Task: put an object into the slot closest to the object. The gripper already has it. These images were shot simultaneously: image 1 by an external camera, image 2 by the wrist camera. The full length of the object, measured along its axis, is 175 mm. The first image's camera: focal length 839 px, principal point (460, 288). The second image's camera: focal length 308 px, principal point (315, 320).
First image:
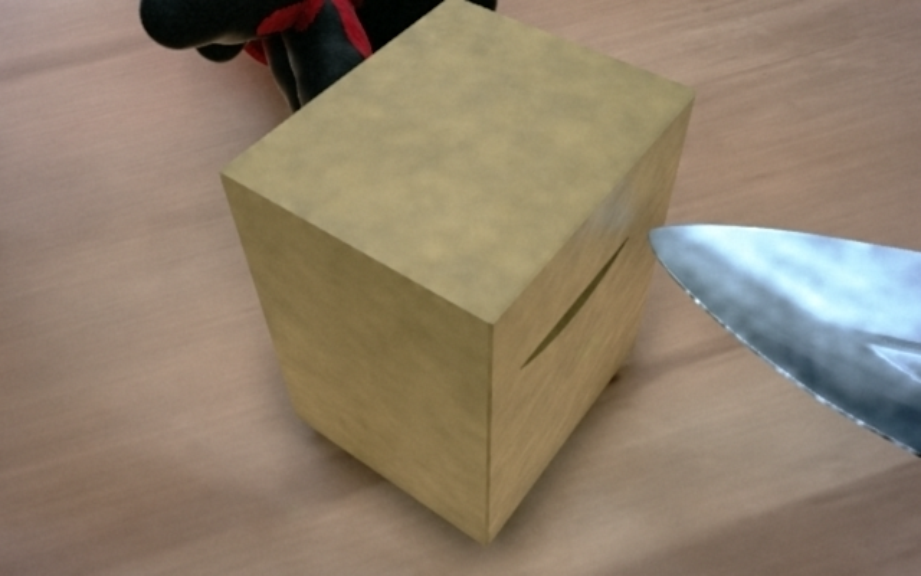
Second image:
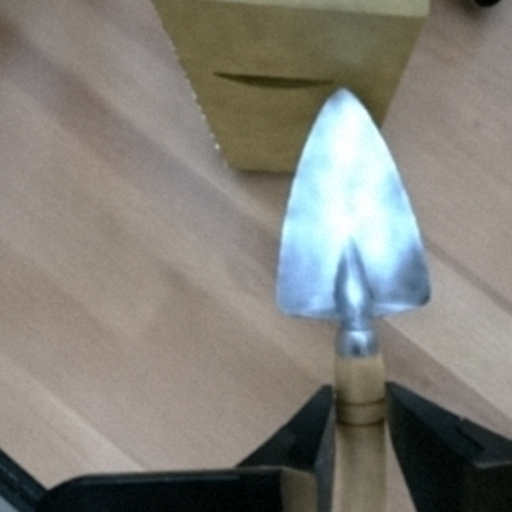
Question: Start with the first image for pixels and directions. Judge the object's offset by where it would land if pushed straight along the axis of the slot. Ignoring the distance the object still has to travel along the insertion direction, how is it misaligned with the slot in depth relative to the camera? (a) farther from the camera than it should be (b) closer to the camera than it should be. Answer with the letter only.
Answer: a

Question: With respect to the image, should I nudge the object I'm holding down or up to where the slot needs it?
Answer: down

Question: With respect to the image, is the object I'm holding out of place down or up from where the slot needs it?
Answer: up

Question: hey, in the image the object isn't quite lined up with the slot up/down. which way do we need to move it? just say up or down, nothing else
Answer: down

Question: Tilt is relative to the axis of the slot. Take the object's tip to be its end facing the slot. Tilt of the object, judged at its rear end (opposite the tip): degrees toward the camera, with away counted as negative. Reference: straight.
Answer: -7°

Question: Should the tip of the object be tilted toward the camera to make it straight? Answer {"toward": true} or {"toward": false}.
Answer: {"toward": false}
